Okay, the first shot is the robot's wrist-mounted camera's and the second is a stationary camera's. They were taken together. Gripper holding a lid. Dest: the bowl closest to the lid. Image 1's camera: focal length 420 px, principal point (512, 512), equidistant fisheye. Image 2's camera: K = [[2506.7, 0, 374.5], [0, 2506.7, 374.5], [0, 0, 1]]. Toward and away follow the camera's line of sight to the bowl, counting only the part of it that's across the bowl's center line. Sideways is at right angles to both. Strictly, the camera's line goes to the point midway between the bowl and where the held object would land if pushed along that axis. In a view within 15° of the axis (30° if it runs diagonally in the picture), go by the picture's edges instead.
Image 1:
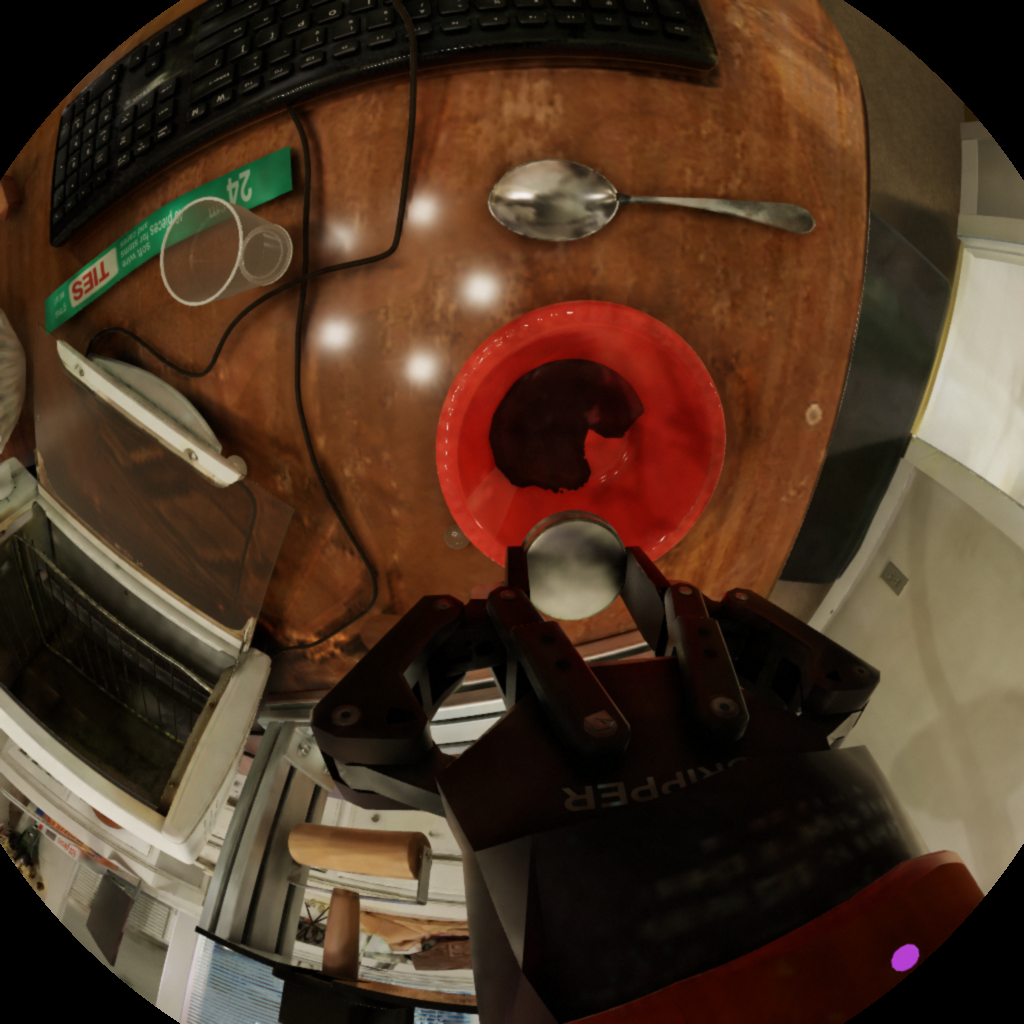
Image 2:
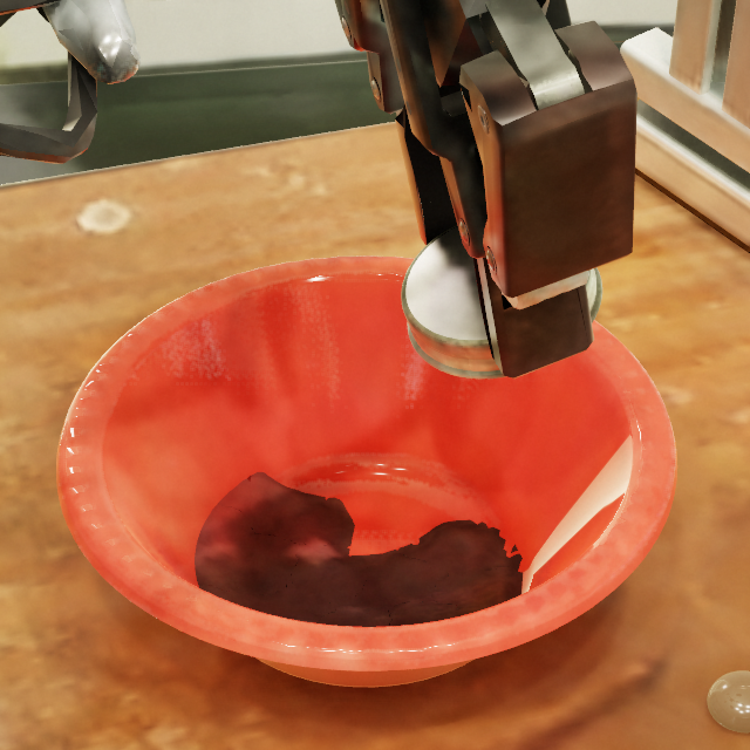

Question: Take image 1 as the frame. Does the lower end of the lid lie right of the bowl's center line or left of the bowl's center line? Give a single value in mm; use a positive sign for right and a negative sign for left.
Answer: -22
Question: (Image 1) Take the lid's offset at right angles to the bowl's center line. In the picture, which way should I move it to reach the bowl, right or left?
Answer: right
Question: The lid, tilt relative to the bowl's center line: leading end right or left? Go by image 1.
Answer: Left
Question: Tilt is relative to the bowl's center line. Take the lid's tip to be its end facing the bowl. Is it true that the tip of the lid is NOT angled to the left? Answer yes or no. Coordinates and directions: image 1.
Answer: no
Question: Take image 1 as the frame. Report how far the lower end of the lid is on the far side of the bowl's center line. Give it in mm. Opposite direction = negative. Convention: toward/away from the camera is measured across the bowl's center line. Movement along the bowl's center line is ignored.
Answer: 22
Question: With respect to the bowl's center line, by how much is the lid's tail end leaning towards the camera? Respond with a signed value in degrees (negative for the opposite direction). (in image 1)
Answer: 16
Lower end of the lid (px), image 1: (571, 563)
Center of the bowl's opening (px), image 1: (591, 462)
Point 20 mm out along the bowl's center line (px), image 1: (600, 480)
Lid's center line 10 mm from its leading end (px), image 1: (575, 571)
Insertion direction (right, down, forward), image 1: [-0.01, -0.49, 0.87]
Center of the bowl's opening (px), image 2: (365, 432)
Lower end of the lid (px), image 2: (505, 307)
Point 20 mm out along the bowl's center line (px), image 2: (366, 368)
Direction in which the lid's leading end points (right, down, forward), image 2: [0.27, 0.68, 0.68]
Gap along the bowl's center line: 41 mm
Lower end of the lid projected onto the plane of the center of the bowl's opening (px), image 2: (496, 441)
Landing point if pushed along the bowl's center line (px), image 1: (560, 514)
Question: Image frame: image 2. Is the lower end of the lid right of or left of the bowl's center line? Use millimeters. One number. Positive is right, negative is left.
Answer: 31
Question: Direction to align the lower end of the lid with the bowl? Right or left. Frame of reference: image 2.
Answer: Left
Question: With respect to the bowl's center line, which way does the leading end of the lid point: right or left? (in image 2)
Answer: Right
